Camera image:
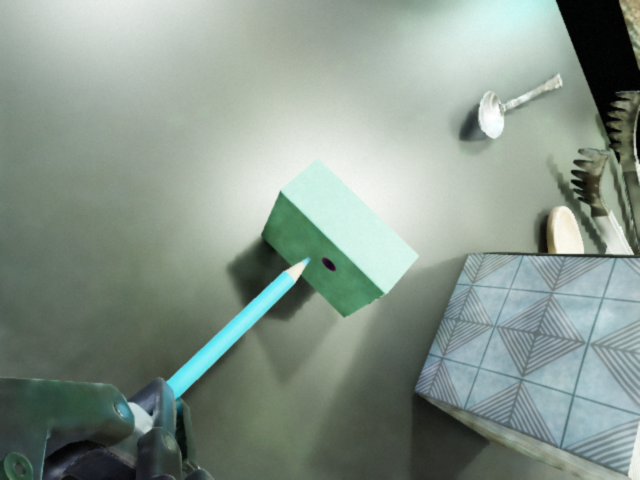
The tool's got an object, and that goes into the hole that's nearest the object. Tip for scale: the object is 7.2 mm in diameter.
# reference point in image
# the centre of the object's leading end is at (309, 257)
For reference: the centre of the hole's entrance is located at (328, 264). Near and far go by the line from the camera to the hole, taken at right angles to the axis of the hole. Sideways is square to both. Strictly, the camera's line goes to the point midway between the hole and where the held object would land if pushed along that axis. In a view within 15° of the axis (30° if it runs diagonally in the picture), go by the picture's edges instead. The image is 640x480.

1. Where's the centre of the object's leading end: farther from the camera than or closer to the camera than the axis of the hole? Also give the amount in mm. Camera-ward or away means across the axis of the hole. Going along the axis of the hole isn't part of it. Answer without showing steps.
closer, 2.3 mm

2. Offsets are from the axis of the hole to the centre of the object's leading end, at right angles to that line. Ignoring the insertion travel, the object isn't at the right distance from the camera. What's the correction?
Move it farther from the camera.

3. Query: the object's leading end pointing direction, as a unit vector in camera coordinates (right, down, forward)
[0.63, -0.60, 0.49]

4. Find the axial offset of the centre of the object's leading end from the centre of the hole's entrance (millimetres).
5.4 mm

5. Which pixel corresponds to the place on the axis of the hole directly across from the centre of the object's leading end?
(321, 272)

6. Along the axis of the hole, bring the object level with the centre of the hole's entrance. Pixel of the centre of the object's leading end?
(317, 250)

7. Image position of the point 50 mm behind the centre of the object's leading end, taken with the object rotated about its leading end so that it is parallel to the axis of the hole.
(228, 337)

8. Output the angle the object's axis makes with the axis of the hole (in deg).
3°
